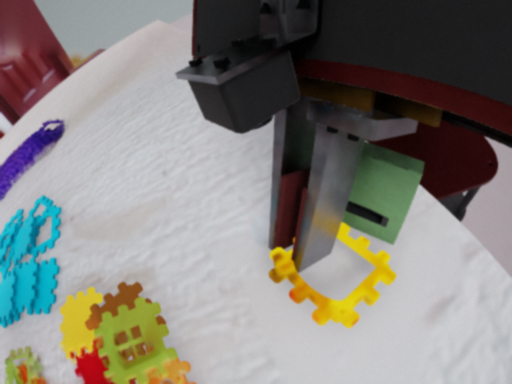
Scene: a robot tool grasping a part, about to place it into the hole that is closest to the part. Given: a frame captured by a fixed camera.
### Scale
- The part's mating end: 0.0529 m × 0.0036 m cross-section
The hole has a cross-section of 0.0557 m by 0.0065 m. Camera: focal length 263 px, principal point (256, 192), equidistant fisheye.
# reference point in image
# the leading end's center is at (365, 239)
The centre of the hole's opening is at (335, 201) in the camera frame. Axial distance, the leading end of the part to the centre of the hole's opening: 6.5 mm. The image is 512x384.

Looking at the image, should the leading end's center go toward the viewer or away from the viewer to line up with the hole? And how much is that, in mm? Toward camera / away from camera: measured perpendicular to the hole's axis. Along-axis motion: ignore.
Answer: Toward, 6.3 mm
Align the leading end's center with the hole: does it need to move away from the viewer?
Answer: No
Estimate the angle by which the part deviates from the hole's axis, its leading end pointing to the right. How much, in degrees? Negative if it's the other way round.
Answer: 15.2
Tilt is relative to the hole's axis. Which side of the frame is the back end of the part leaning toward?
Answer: Left
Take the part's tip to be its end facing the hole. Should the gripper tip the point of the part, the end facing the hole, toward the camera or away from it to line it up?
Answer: Away from it
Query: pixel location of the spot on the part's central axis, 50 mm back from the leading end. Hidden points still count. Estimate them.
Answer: (299, 294)
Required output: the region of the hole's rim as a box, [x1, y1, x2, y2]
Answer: [292, 182, 382, 223]
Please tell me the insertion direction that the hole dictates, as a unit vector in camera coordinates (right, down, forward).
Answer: [0.60, -0.46, 0.66]
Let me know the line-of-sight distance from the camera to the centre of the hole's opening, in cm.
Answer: 14.7 cm
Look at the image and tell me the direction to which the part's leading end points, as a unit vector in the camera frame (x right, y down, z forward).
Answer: [0.79, -0.38, 0.47]
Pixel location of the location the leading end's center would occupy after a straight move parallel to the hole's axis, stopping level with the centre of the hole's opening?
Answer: (369, 232)
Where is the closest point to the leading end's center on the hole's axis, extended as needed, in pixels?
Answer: (331, 207)
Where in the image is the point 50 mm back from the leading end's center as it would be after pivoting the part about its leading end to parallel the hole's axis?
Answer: (326, 310)
